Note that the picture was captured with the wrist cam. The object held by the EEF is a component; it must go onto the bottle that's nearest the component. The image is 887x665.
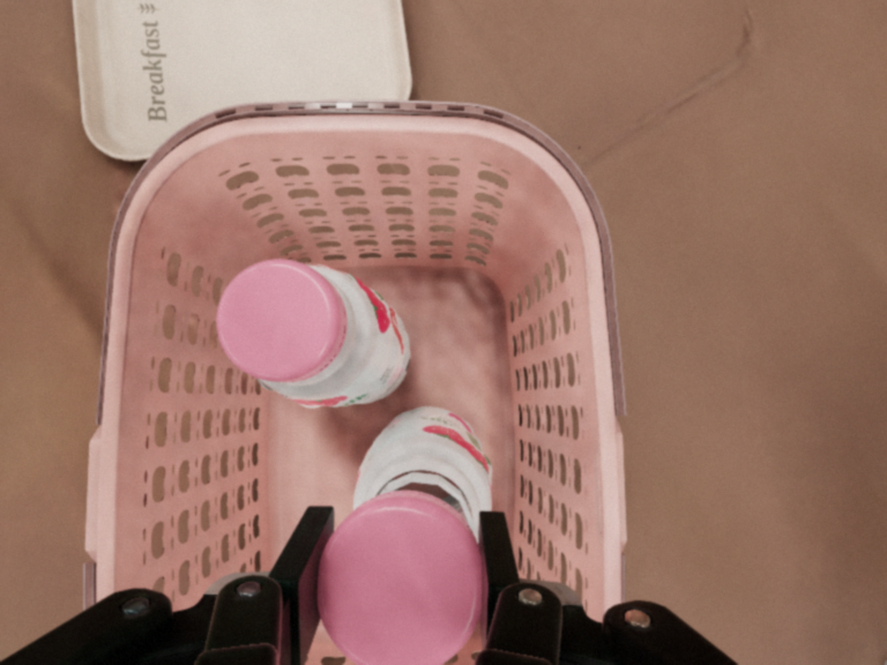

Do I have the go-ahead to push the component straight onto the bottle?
Not yet. Swing the component's tail end 4° down in the image, pivoting on its leading end. Shift the component 2.7 mm right and 1.6 mm up in the image. Then guide it straight on.
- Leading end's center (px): [404, 570]
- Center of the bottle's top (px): [419, 533]
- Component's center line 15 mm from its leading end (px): [400, 585]
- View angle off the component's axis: 12°
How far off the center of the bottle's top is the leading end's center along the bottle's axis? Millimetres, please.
Unclear from nearly end-on: about 28 to 49 mm. A look from the side would settle it.
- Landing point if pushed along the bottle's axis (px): [410, 539]
